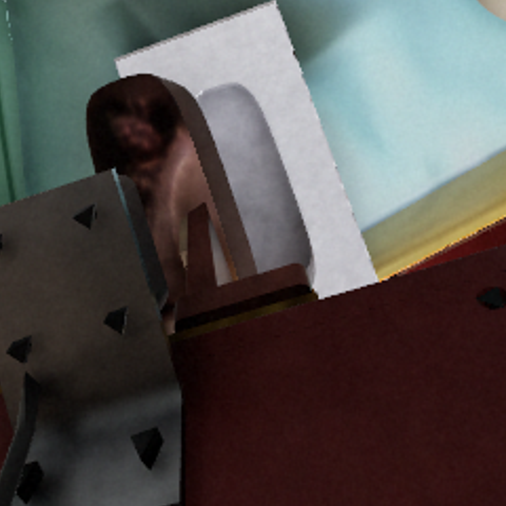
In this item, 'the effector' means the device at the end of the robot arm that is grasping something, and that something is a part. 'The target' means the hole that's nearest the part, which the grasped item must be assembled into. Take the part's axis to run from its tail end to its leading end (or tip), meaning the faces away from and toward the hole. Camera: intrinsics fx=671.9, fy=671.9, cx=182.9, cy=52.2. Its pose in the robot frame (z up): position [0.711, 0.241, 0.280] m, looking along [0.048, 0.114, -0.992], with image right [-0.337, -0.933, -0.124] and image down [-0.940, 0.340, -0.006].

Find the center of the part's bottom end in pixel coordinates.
(191, 207)
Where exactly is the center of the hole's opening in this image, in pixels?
(251, 192)
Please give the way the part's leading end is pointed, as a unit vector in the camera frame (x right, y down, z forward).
[0.20, 0.11, 0.97]
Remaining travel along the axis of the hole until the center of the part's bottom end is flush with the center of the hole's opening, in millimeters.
Can't tell exactly from nearly end-on: probably 24 to 50 mm. A side view would help.
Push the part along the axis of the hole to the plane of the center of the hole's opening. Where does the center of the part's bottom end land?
(202, 185)
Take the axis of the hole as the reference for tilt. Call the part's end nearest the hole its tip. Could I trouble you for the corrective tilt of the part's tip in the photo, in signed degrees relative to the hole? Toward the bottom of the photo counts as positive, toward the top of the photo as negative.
-6°
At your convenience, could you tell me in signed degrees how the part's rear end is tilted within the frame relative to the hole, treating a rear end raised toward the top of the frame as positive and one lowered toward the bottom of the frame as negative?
+6°
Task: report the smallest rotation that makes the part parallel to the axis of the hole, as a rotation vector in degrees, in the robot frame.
[2, -7, 0]
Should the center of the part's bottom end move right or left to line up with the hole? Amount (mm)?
17.9 mm right
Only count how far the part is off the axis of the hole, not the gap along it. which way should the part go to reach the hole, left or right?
right
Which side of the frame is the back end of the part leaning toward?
Left
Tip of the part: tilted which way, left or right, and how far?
4° to the right
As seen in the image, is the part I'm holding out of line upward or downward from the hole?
upward
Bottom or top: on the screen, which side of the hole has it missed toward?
top
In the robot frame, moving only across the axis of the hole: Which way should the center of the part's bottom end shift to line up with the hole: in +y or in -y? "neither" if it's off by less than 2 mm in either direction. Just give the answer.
-y
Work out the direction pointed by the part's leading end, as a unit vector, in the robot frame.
[-0.13, -0.04, -0.99]
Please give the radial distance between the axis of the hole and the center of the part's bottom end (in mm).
18.0
